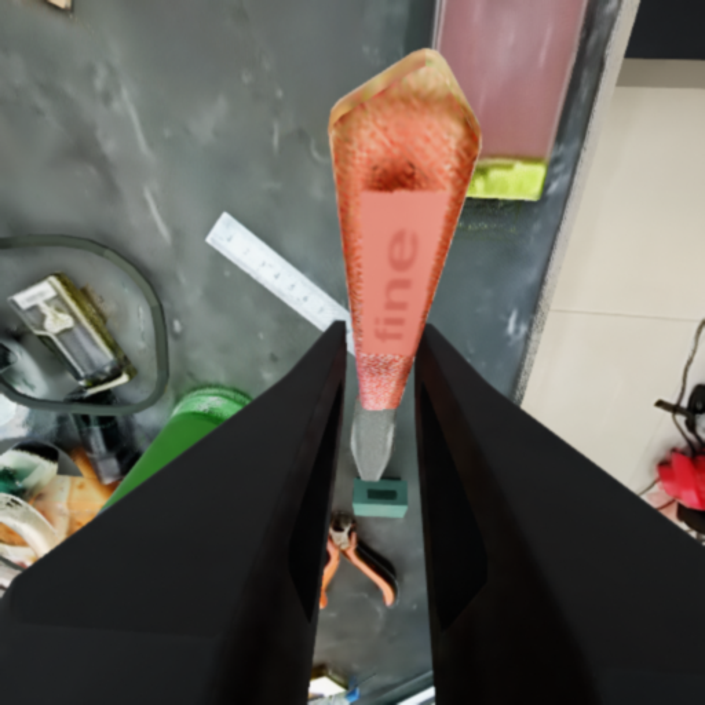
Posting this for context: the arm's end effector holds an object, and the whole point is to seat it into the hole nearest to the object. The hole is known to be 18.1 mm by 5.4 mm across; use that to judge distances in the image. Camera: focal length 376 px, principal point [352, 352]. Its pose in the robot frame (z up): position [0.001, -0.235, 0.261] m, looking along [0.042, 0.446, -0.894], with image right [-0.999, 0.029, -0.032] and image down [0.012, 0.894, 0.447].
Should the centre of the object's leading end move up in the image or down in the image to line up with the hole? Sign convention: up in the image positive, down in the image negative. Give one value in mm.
-2.5

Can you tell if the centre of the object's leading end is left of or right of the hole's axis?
Left

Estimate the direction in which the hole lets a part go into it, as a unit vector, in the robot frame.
[0.00, 0.86, -0.51]

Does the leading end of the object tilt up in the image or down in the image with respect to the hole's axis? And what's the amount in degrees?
Down, 1.0°

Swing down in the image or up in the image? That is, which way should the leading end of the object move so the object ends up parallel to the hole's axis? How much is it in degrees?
Up, 1.0°

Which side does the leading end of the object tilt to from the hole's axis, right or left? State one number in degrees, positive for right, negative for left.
-1.7

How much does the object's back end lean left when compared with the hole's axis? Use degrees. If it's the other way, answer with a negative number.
-1.7

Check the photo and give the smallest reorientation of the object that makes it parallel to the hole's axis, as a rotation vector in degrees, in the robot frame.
[-1, 1, 1]

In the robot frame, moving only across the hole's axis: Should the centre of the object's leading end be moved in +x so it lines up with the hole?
No
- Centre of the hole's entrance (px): [381, 494]
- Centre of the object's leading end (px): [369, 479]
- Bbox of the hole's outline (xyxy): [366, 489, 397, 500]
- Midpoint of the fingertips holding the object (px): [381, 340]
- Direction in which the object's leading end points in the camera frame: [0.01, 0.55, 0.83]
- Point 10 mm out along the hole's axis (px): [382, 490]
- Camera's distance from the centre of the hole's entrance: 23.5 cm

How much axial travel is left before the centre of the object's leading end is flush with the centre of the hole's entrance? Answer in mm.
Can't tell exactly from nearly end-on: probably 15 to 39 mm. A side view would settle it.
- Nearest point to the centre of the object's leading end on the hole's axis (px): [382, 484]
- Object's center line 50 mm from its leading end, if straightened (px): [369, 449]
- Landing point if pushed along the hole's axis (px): [370, 490]
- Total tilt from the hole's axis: 2.0°
